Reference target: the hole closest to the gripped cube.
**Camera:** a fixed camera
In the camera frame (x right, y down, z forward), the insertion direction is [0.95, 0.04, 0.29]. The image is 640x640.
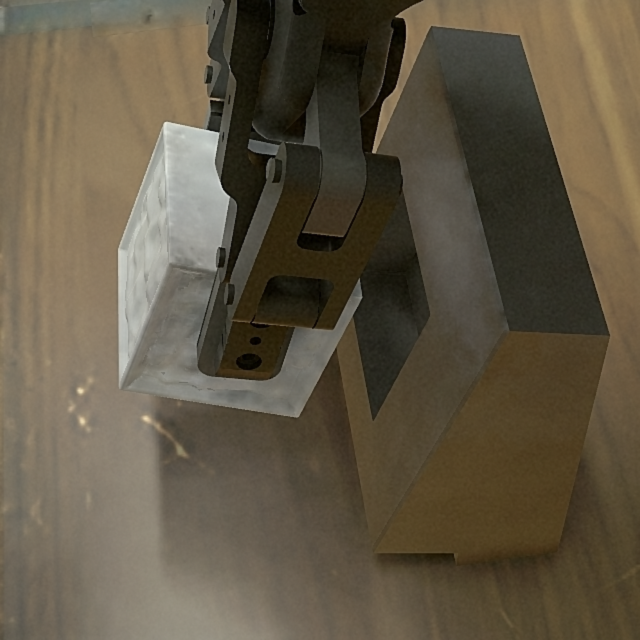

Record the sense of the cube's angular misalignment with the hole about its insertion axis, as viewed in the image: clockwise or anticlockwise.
anticlockwise
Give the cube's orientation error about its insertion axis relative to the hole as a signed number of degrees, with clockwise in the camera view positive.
-6°
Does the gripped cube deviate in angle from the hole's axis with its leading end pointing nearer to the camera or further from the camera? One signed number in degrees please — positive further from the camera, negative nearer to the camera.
+1
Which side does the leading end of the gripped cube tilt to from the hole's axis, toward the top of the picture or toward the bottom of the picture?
down
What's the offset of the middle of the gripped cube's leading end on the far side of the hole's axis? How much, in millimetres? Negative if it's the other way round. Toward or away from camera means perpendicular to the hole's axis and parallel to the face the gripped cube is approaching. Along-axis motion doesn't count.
+0.4
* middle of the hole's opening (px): [384, 290]
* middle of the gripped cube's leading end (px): [321, 288]
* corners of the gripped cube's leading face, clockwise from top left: [343, 157], [366, 298], [299, 419], [284, 279]
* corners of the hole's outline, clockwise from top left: [395, 156], [430, 315], [372, 422], [344, 270]
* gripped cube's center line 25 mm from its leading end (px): [236, 272]
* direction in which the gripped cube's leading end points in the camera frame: [0.93, 0.17, 0.32]
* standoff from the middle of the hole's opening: 18.3 mm
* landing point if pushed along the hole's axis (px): [383, 291]
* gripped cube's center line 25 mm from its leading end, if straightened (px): [234, 283]
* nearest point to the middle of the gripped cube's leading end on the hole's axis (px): [322, 287]
